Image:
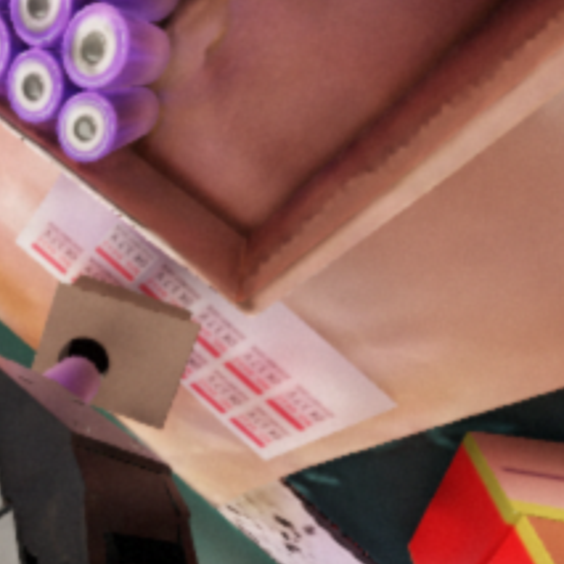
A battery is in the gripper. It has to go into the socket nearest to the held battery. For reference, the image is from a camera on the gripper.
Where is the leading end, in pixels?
(78, 378)

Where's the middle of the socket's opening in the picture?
(82, 362)

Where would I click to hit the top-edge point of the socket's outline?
(83, 336)

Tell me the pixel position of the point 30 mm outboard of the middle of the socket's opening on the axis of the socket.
(72, 374)

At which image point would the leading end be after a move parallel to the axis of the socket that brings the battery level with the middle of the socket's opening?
(82, 372)

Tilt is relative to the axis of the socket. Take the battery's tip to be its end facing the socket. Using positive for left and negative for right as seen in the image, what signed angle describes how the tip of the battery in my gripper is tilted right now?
-9°

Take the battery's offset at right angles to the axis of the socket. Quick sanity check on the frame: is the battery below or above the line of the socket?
Below

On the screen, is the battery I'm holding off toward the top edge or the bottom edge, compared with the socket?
bottom
